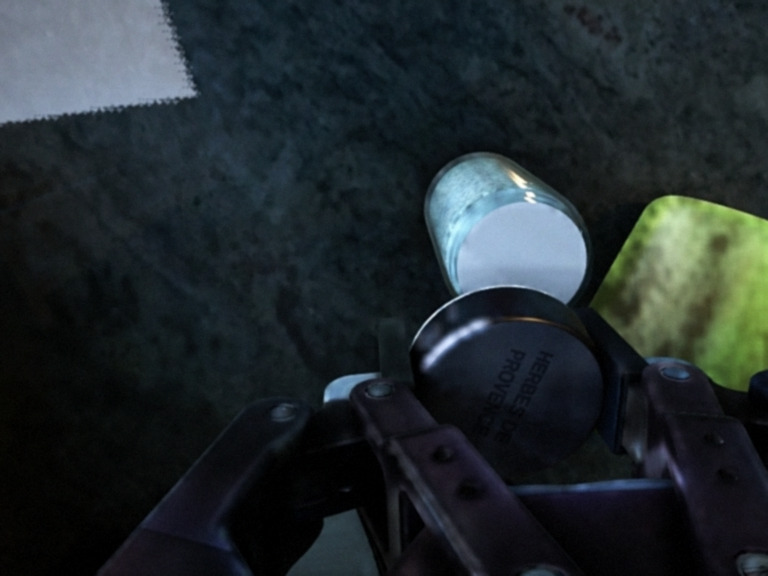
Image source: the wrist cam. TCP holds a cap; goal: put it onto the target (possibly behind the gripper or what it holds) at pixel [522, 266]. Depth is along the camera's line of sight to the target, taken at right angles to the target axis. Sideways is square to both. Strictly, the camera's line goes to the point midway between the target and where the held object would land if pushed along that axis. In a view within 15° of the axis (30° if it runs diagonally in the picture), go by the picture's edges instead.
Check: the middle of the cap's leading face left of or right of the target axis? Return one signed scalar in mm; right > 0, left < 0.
-18.6
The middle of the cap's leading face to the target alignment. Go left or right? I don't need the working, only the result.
right
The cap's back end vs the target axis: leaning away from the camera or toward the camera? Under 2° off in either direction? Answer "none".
away
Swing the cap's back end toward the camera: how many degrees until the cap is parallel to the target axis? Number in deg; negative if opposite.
+6
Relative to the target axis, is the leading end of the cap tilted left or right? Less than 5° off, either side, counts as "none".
none
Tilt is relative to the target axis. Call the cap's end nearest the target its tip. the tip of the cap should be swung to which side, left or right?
left
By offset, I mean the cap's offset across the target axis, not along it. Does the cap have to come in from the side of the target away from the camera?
Yes
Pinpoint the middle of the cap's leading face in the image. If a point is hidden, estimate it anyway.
(497, 368)
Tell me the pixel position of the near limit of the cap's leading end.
(453, 297)
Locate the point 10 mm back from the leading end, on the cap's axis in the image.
(505, 391)
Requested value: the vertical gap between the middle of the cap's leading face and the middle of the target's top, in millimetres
31.3 mm
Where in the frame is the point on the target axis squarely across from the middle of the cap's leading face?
(552, 304)
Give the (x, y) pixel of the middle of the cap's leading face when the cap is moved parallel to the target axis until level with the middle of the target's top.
(477, 320)
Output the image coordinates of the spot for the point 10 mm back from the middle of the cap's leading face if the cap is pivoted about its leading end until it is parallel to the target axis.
(505, 387)
